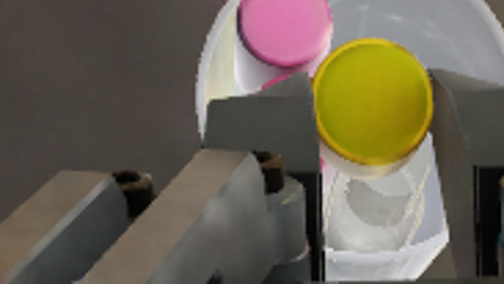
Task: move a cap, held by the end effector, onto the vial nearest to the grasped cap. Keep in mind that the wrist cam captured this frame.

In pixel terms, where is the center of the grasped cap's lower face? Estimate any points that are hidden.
(366, 120)
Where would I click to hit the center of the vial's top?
(393, 157)
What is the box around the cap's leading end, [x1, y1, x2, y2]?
[308, 61, 423, 180]
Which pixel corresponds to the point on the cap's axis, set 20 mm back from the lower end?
(371, 102)
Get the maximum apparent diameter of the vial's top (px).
78 px
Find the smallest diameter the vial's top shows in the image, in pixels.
73 px
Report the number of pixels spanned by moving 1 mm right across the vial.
6.2
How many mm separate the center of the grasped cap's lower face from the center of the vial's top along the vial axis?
33.9 mm
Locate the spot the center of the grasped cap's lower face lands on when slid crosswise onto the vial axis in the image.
(414, 93)
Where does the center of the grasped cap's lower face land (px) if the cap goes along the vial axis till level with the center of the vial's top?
(349, 181)
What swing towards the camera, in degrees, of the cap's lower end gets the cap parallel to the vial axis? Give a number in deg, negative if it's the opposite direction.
11
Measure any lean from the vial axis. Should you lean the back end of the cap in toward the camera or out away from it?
away
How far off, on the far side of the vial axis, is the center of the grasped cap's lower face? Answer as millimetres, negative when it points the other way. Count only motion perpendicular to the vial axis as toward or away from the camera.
-6.1
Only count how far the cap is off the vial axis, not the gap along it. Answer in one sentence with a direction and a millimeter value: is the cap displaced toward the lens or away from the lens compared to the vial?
It is displaced 6.1 mm toward the lens.
